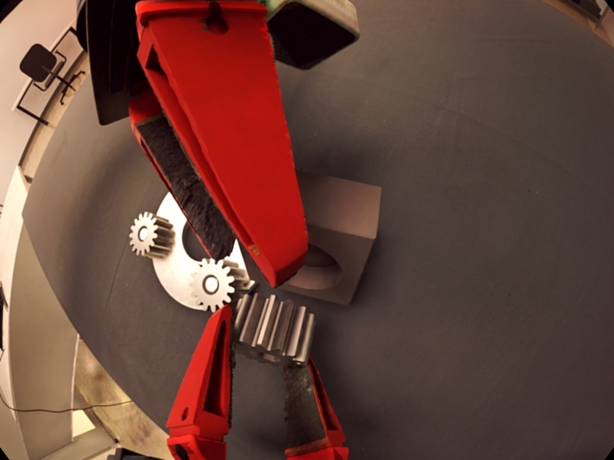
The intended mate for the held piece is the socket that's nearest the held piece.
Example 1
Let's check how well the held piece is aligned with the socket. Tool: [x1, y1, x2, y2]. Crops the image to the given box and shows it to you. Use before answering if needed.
[200, 180, 390, 370]
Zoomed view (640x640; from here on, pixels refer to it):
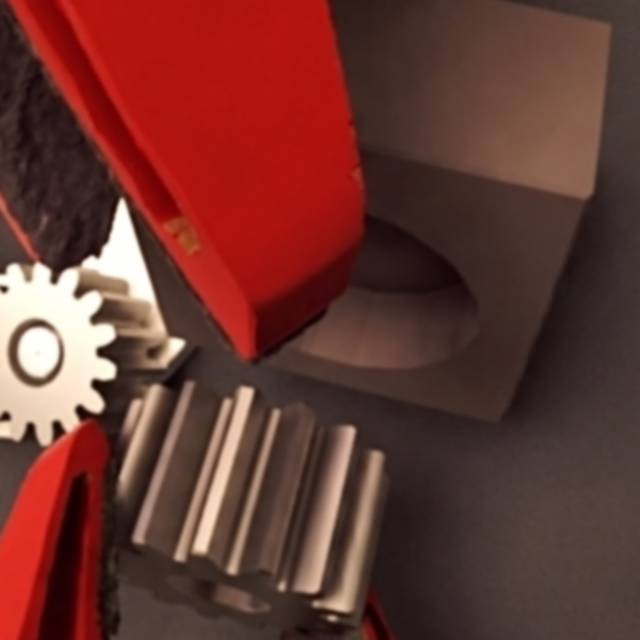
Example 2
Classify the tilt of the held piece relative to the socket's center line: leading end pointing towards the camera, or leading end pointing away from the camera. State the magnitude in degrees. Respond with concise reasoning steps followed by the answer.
Leading end at (259, 446)
20 mm back along its center line: (226, 562)
If it were straight, that would be at (218, 562)
The difference has a component of 1.5 px towards the camera
At about 1.19 px/mm, that's 1.5 / 1.19 = 1.3 mm
Its back end leans asin(1.3 / 20) = 4° that way, so its leading end points away from the camera
Answer: away, 4 degrees
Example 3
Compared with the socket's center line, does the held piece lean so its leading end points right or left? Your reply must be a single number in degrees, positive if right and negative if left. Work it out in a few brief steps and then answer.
Leading end at (259, 446)
20 mm back along its center line: (226, 562)
If it were straight, that would be at (218, 562)
The difference has a component of 8.0 px right
At about 6.72 px/mm, that's 8.0 / 6.72 = 1.2 mm
Its back end leans asin(1.2 / 20) = 3° that way, so its leading end points left
Answer: -3
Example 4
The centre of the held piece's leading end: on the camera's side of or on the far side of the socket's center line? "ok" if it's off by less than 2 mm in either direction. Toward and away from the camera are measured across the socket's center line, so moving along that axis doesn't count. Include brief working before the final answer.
Leading end at (259, 446), socket at (330, 292)
Gap along the axis ≈ 19.6 mm
Pushed straight in, it lands at (296, 343)
Its miss has a component of 59.0 px away from the camera
Scale that way ≈ 2.91 px/mm
Offset = 59.0 / 2.91 = 20.3 mm
Answer: far side
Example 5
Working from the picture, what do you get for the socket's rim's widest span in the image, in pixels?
299 px
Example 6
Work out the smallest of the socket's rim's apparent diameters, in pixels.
151 px
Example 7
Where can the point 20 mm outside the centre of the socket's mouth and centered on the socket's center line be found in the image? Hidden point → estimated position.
(289, 410)
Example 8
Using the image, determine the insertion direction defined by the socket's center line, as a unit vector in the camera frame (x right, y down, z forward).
[0.26, -0.74, 0.62]
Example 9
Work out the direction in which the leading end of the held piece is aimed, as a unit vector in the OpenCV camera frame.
[0.19, -0.72, 0.66]
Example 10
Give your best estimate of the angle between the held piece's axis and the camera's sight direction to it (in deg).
68 degrees
